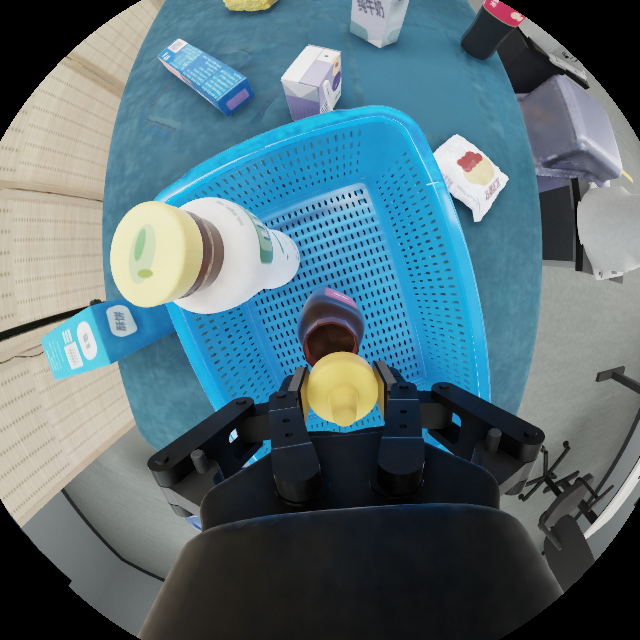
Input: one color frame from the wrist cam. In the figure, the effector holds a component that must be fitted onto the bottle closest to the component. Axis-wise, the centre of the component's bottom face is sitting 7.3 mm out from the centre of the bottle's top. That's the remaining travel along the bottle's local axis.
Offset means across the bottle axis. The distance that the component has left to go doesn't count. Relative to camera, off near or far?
Far

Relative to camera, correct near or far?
Near

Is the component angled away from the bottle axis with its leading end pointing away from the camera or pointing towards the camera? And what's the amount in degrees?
1° away

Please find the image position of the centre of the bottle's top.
(330, 349)

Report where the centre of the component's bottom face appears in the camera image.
(341, 382)

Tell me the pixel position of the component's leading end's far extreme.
(342, 410)

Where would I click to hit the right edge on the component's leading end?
(374, 380)

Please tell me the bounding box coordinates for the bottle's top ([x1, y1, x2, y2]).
[302, 321, 358, 374]

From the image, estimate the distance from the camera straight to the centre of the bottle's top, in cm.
15.7 cm

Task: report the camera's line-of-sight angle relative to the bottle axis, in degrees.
19

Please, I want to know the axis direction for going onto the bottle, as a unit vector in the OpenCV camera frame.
[0.04, -0.22, 0.98]

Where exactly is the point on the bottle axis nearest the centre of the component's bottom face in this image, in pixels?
(330, 353)

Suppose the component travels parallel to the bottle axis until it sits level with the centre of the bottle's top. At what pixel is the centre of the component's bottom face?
(341, 377)
